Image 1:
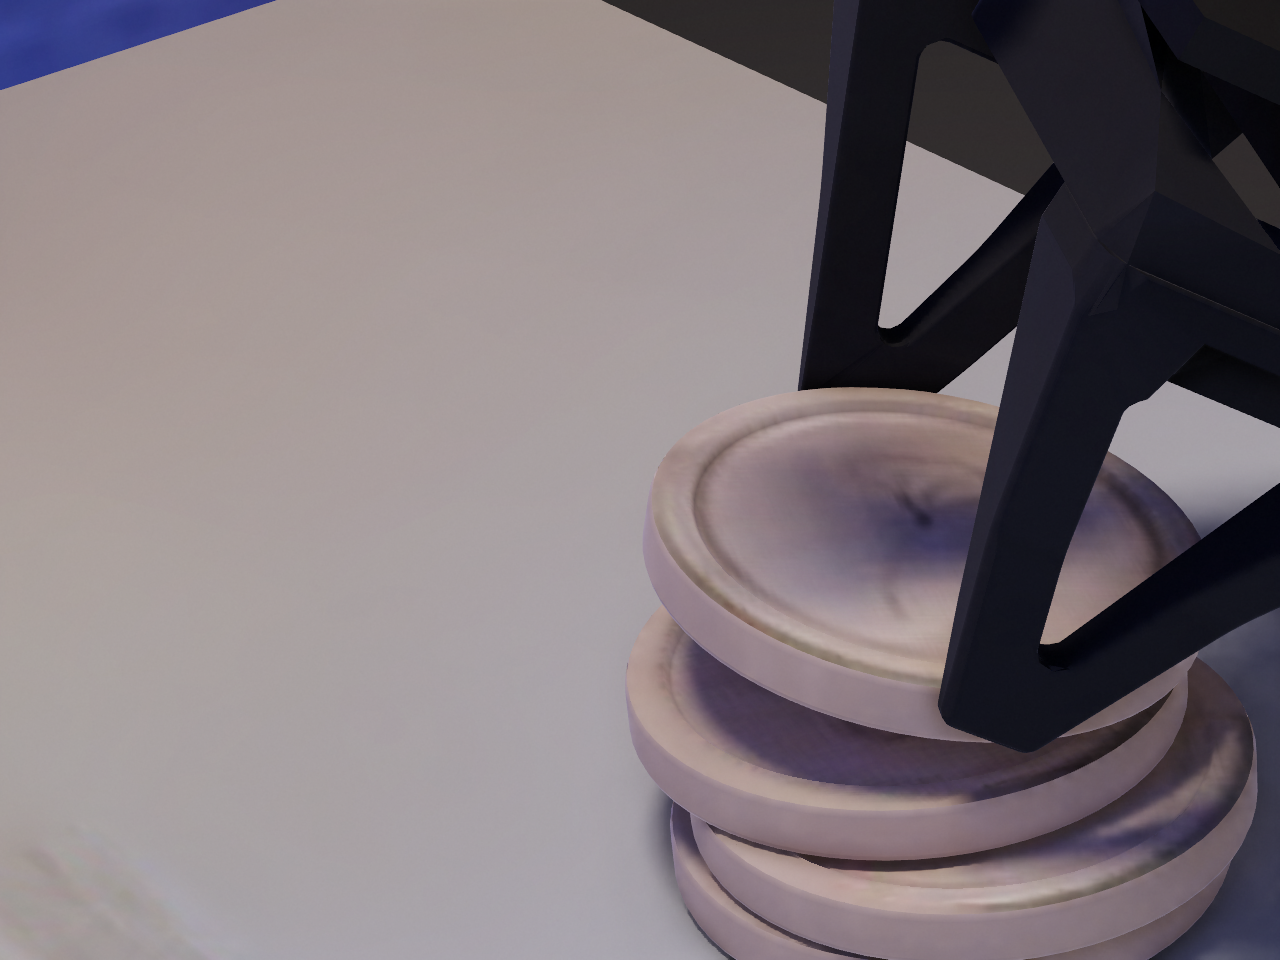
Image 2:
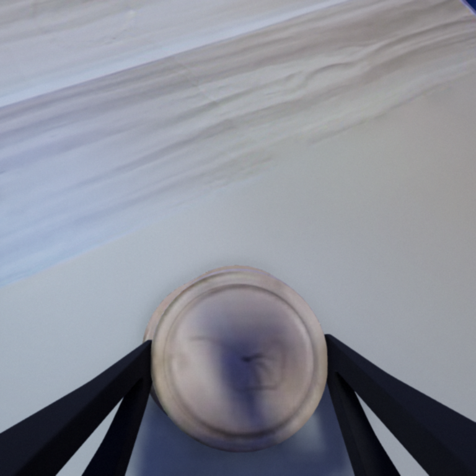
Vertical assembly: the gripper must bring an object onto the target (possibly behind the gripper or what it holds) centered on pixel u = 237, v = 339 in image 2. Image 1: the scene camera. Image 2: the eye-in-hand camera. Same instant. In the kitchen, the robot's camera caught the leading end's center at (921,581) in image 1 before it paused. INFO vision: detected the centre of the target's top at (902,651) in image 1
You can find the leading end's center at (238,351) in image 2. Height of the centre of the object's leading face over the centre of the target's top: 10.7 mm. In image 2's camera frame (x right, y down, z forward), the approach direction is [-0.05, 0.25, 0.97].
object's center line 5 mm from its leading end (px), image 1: (927,551)
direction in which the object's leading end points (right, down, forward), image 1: [-0.13, 0.85, 0.51]
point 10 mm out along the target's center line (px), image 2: (238,343)
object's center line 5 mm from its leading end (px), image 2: (238,356)
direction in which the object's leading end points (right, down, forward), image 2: [0.02, 0.04, 1.00]
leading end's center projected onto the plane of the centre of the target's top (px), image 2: (237,346)
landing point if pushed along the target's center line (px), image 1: (926,646)

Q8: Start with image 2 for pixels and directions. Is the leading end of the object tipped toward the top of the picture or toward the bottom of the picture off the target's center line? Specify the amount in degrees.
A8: 12 degrees up

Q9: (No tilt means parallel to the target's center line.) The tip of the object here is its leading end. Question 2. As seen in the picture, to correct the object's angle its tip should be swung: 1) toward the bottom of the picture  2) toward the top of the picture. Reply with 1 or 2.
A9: 1

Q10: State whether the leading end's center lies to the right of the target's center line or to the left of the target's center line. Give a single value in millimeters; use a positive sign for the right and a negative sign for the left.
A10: 0.3

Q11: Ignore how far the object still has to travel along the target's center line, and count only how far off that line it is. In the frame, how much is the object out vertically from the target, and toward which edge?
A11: 3.5 mm, toward the bottom edge

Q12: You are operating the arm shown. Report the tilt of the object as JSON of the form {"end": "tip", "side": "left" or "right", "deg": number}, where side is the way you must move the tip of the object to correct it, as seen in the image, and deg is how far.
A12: {"end": "tip", "side": "left", "deg": 4}

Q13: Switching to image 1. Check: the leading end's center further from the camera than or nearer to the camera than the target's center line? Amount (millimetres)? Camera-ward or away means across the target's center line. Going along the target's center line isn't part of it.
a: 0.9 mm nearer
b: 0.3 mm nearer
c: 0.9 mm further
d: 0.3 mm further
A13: c

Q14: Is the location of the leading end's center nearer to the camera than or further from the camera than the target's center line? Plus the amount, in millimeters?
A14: 0.9 mm further
